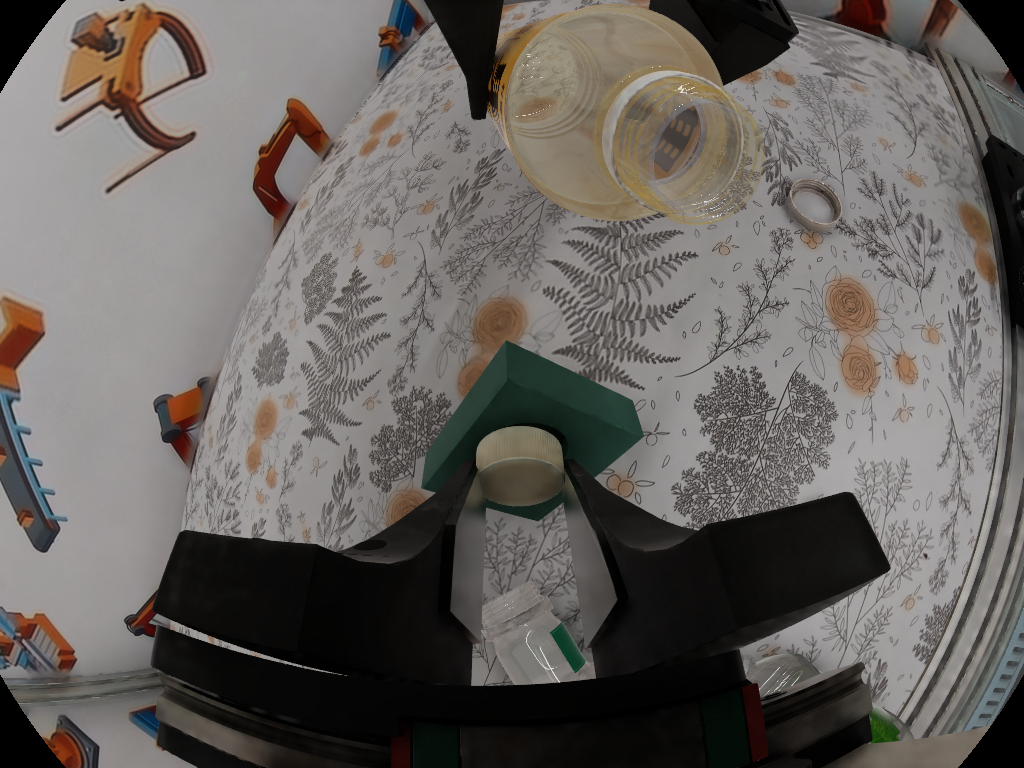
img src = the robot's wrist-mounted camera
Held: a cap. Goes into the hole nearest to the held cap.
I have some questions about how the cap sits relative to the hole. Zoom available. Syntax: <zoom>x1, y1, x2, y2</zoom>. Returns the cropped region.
<zoom>430, 380, 590, 540</zoom>
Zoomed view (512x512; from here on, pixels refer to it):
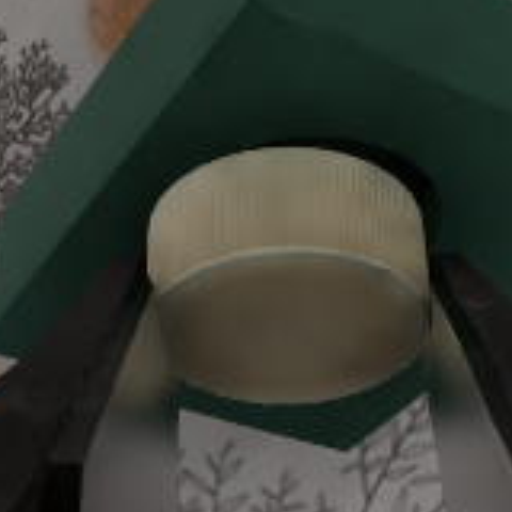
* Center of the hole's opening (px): (309, 226)
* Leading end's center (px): (285, 235)
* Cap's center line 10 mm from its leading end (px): (288, 309)
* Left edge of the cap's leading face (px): (149, 241)
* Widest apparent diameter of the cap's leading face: 272 px
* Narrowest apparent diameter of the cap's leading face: 166 px
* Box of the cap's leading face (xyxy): [149, 145, 421, 312]
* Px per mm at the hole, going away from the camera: 5.3
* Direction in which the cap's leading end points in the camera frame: [-0.01, -0.68, 0.73]

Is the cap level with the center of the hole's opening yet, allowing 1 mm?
No
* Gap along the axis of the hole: 5 mm
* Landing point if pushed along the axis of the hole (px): (284, 204)
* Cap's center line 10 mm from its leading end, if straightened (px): (289, 309)

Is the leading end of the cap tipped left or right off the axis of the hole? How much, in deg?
1° right

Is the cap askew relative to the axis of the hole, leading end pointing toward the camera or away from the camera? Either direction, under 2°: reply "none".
none

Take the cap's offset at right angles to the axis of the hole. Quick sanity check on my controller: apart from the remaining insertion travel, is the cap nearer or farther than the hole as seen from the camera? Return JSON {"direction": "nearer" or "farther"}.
{"direction": "nearer"}
